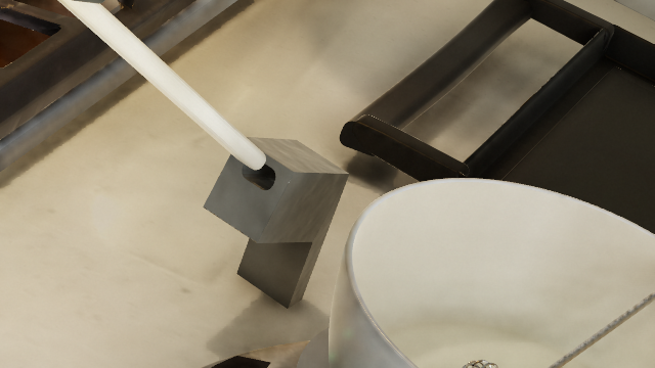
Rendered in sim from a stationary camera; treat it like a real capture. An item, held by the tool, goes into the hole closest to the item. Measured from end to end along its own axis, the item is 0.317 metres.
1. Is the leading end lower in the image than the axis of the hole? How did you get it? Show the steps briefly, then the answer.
Leading end at (253, 158), hole at (258, 173)
Gap along the axis ≈ 4.8 mm
Pushed straight in, it lands at (258, 159)
Its miss has a component of 14.6 px toward the top of the picture
Scale that way ≈ 2.39 px/mm
Offset = 14.6 / 2.39 = 6.1 mm
Answer: No

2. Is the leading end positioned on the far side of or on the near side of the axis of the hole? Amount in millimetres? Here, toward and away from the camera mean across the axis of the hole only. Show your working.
Leading end at (253, 158), hole at (258, 173)
Gap along the axis ≈ 4.8 mm
Pushed straight in, it lands at (258, 159)
Its miss has a component of 0.6 px to the far side
Scale that way ≈ 2.14 px/mm
Offset = 0.6 / 2.14 = 0.3 mm
Answer: Far side, 0.3 mm

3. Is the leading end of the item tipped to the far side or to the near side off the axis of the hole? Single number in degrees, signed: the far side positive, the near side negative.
-1

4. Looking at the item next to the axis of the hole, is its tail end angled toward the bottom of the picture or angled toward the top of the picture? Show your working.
Leading end at (253, 158)
50 mm back along its center line: (201, 114)
If it were straight, that would be at (198, 156)
The difference has a component of 41.8 px toward the top of the picture
At about 2.5 px/mm, that's 41.8 / 2.5 = 16.7 mm
Its tail end leans asin(16.7 / 50) = 20° that way, so its leading end points toward the bottom of the picture
Answer: Up

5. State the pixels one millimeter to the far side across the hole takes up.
2.1

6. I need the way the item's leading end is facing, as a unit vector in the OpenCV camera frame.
[0.40, 0.34, 0.85]

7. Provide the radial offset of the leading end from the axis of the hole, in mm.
6.1 mm
